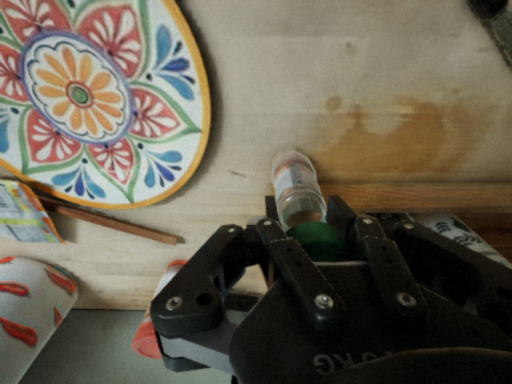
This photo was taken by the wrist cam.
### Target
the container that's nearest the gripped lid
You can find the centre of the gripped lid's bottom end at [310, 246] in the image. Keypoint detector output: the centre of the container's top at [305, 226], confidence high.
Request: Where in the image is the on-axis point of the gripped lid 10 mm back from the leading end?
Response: [313, 259]
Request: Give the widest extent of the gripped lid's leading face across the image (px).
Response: 67 px
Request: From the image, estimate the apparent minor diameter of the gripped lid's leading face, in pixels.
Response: 46 px
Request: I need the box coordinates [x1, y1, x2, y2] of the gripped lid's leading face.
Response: [277, 221, 343, 267]
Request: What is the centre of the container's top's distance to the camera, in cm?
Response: 18.1 cm
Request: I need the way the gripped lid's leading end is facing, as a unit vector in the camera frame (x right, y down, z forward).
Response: [0.01, -0.55, 0.84]
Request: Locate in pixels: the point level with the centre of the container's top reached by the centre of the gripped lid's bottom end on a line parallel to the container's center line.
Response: [301, 212]
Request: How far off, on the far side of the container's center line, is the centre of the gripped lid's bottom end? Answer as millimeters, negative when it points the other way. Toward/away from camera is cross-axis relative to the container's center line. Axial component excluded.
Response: -14.0
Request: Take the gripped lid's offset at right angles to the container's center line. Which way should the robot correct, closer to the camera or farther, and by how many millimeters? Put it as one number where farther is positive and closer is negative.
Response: +14.0 mm
